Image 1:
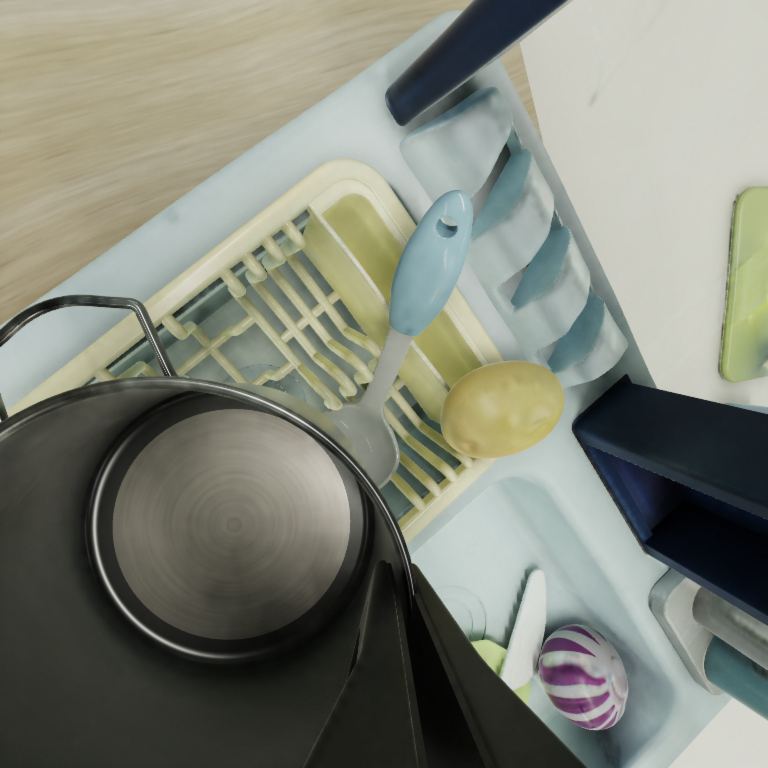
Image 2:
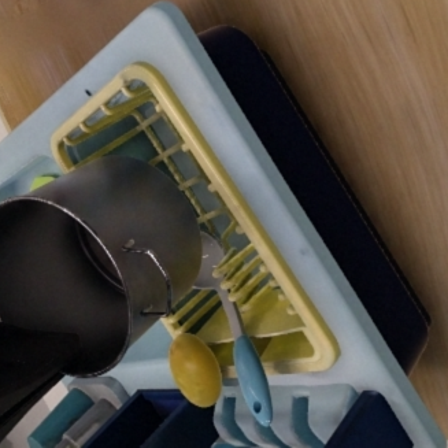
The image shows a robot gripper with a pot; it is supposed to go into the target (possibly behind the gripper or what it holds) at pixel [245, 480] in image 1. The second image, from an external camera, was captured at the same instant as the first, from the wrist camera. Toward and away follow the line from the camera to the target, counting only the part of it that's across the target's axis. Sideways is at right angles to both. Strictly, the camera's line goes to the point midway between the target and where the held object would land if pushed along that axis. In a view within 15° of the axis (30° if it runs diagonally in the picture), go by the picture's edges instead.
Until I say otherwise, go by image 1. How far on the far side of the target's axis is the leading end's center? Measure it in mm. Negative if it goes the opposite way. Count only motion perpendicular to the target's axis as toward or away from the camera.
+8

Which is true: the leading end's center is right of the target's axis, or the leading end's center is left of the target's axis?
left

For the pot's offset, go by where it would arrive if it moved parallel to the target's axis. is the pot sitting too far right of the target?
no

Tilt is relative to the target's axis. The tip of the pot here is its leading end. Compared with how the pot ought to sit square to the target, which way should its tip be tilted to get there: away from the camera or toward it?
Toward it

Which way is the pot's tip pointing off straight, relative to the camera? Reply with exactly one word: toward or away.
away

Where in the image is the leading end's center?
[234, 524]

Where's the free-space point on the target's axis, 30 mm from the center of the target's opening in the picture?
[252, 517]

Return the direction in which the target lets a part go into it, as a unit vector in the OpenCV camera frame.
[-0.32, -0.19, 0.93]

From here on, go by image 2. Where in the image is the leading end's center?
[134, 229]

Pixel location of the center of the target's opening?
[164, 227]

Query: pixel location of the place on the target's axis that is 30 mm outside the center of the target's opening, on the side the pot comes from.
[128, 256]

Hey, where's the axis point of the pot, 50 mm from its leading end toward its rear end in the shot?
[78, 268]

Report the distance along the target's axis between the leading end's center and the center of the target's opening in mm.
15 mm

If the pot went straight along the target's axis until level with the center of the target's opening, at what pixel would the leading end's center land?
[152, 216]

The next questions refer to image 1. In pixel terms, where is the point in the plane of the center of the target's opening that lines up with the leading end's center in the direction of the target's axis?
[232, 504]
